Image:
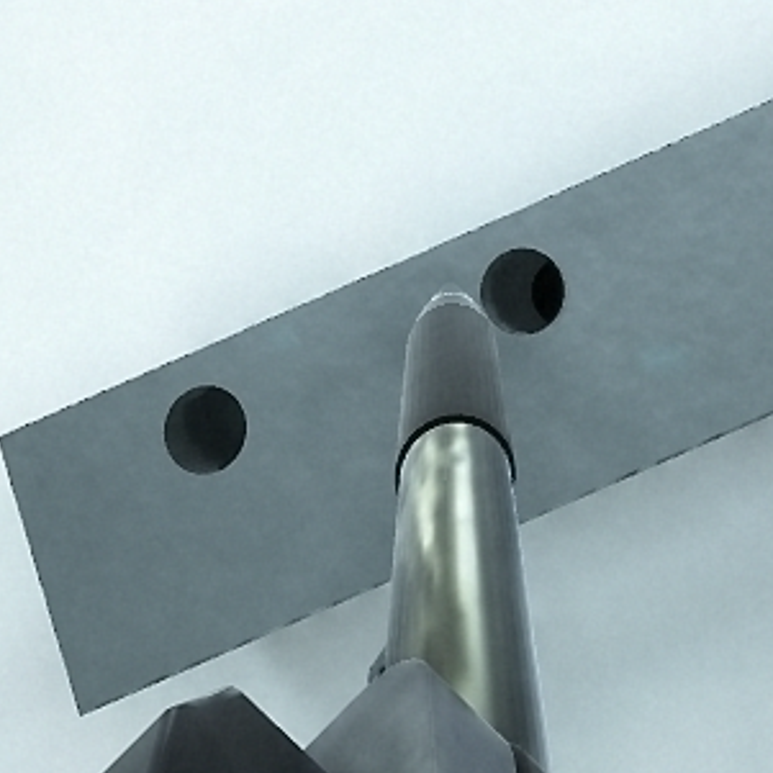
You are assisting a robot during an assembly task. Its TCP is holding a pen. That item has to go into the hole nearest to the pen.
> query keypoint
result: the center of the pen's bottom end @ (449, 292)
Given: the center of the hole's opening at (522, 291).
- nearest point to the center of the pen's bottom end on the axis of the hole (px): (513, 291)
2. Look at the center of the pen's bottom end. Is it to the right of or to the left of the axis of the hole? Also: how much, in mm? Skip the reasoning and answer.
left, 7.3 mm
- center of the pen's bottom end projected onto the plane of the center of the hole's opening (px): (461, 292)
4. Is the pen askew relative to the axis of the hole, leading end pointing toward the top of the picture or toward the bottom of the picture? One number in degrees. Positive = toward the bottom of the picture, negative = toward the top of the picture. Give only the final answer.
-11
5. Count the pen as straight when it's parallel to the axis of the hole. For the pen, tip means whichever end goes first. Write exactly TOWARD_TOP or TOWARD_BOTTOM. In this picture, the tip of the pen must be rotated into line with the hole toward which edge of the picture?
TOWARD_BOTTOM
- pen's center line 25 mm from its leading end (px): (451, 341)
